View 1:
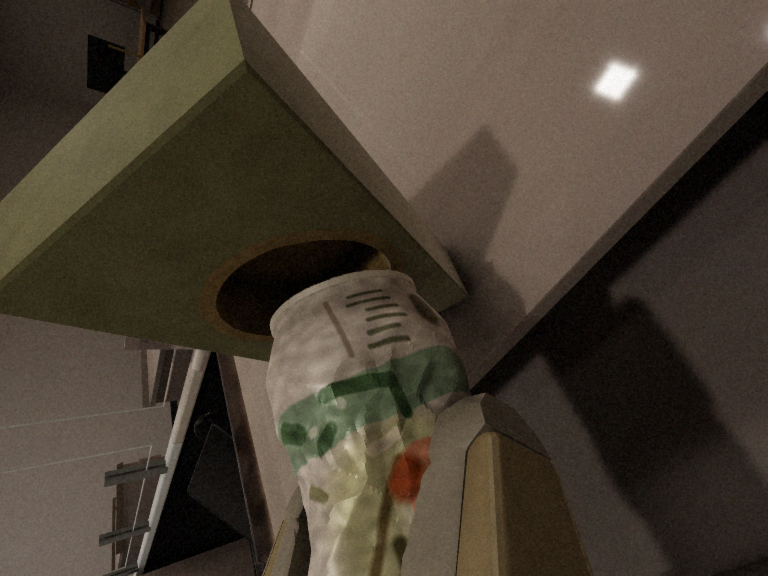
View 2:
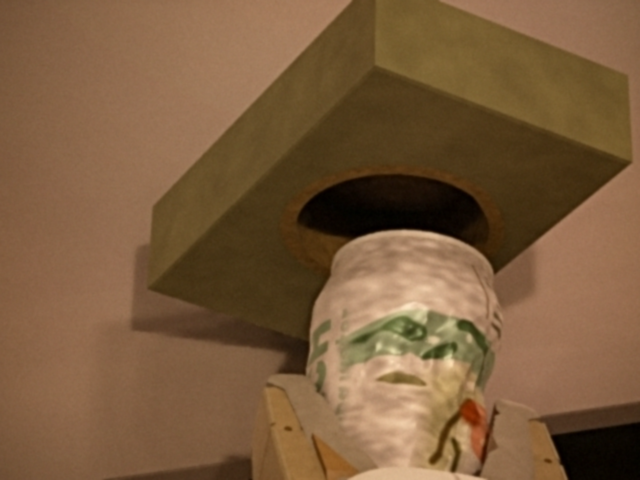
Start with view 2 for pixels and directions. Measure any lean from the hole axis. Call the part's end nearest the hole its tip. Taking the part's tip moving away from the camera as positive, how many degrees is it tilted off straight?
-3°
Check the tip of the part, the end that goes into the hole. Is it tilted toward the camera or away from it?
Toward the camera
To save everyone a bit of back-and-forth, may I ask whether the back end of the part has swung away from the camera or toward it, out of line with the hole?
Away
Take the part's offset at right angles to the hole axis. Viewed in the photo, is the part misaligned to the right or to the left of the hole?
Right
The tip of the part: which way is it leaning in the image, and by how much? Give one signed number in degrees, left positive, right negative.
-4°
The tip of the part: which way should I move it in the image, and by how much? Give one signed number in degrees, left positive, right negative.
4°
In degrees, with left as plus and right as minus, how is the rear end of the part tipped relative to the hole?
+4°
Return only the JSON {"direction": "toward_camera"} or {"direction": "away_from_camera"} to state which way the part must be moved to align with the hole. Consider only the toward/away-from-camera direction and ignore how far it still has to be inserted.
{"direction": "toward_camera"}
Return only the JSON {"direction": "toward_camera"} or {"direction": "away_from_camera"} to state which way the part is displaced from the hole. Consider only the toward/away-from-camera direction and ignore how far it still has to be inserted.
{"direction": "away_from_camera"}
